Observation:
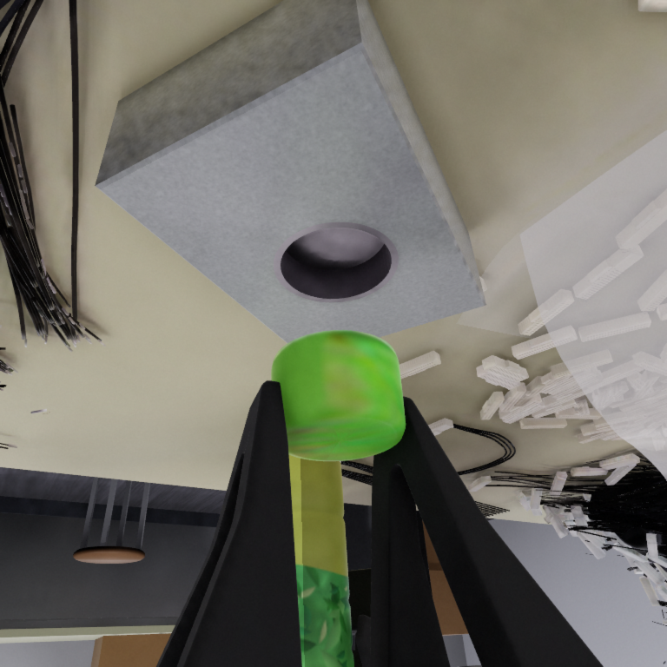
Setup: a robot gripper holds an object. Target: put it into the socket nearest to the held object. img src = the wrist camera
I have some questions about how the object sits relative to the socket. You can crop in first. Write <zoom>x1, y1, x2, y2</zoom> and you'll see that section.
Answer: <zoom>90, 50, 470, 430</zoom>
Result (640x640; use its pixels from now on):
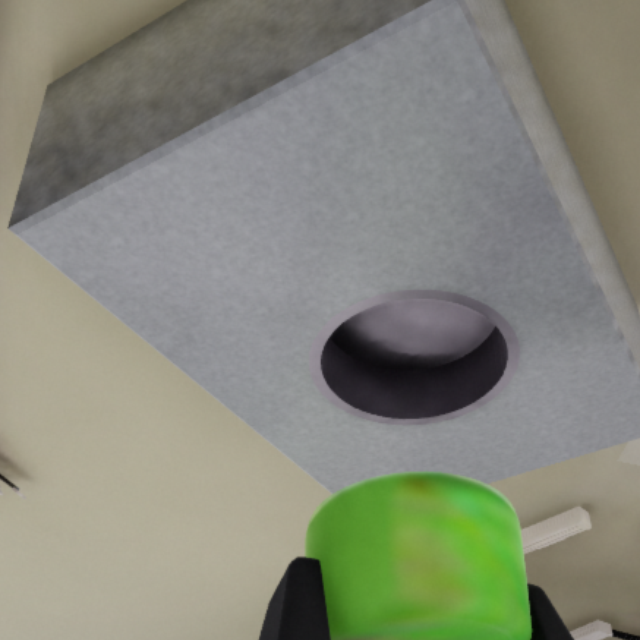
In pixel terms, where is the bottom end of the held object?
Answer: [412, 529]
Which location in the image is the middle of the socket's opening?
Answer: [414, 364]
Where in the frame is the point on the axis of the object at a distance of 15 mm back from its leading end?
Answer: [418, 628]
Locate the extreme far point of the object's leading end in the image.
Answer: [416, 578]
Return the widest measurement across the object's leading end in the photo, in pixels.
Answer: 212 px
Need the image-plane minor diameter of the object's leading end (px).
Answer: 108 px
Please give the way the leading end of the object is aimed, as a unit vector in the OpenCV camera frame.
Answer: [-0.05, -0.83, 0.55]
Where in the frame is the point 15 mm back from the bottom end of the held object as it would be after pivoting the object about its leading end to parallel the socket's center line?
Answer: [418, 629]
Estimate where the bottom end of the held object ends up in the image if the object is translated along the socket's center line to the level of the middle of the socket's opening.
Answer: [401, 342]
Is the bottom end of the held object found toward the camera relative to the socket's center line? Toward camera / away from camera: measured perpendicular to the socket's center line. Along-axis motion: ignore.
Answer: Yes
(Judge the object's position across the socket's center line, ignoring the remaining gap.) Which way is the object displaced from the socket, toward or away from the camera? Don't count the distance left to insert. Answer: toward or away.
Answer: toward
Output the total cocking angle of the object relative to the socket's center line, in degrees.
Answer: 2°
